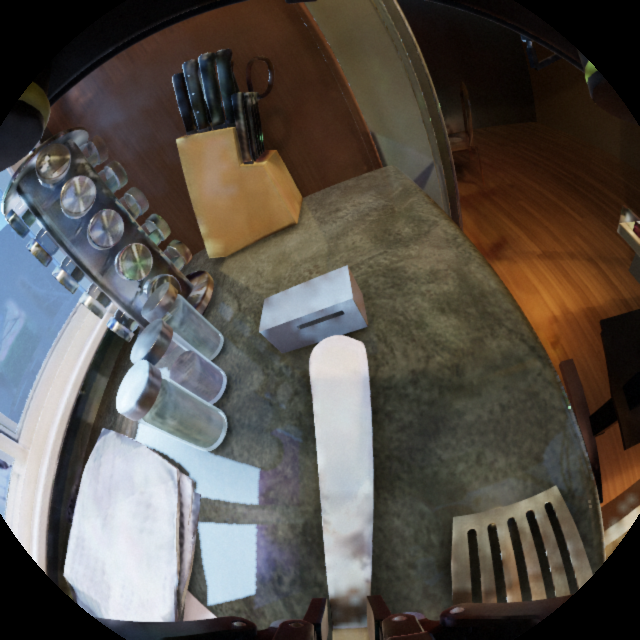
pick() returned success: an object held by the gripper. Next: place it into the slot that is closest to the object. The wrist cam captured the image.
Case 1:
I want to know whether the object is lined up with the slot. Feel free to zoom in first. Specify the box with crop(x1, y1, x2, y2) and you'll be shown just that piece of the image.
crop(210, 220, 520, 530)
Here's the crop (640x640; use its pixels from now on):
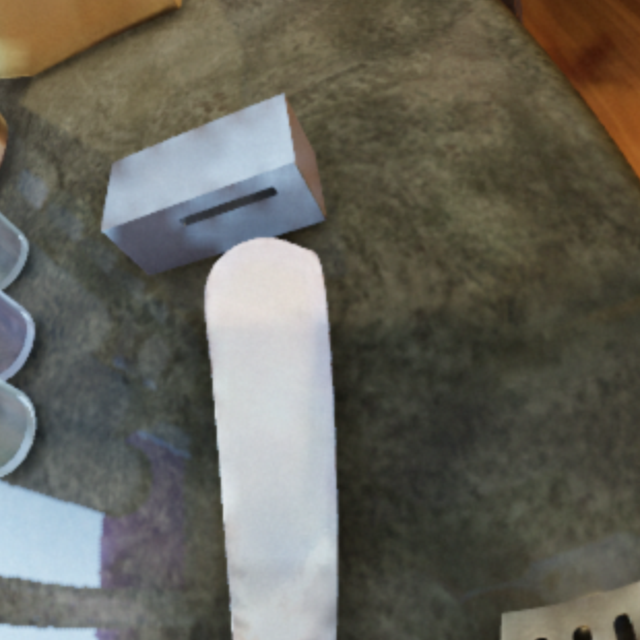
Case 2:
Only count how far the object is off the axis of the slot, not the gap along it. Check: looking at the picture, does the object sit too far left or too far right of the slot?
Too far right
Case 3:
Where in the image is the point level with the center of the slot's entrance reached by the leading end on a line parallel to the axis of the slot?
(258, 200)
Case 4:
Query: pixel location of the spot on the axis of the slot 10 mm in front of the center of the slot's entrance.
(227, 228)
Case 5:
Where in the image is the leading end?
(262, 240)
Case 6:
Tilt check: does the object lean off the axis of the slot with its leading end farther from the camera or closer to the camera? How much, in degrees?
1° farther
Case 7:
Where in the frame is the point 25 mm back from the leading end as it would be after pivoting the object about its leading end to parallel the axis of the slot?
(266, 302)
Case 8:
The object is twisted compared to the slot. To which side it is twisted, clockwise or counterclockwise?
Clockwise
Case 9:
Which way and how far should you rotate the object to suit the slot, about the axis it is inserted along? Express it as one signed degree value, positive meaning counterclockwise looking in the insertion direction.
+21°
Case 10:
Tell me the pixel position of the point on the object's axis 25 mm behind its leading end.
(266, 301)
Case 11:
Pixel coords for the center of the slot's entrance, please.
(227, 207)
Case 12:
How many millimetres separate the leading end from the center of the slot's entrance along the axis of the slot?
19 mm
